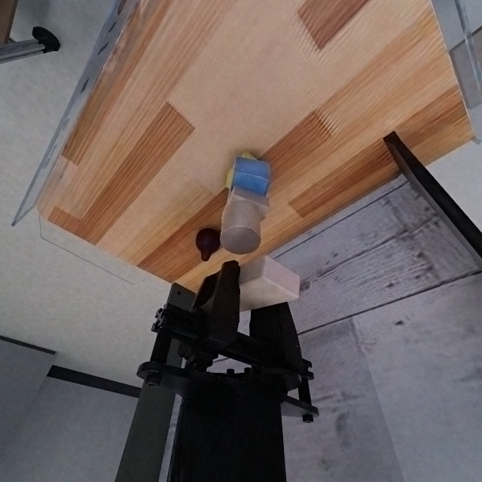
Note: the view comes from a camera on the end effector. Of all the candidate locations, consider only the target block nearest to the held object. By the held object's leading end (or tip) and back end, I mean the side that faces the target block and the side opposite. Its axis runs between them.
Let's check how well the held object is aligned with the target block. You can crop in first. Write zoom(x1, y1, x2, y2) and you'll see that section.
zoom(150, 200, 310, 360)
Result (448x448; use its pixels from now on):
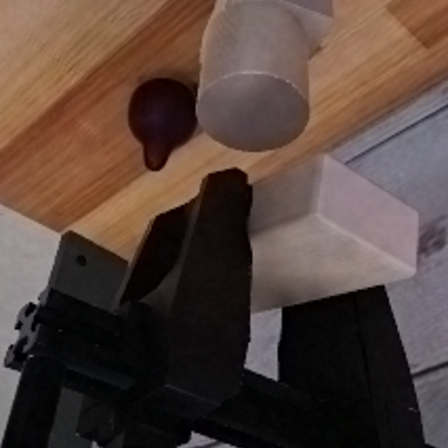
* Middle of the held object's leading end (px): [276, 216]
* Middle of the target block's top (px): [252, 115]
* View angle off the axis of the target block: 45°
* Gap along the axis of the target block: 27.5 mm
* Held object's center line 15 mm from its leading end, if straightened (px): [275, 272]
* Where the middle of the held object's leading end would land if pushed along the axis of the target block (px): [278, 131]

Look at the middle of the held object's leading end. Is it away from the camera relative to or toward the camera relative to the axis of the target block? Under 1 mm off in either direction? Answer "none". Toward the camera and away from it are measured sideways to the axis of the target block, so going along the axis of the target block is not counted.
Away

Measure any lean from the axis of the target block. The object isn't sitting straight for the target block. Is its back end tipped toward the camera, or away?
Away

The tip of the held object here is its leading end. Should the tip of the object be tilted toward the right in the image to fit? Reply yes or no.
no
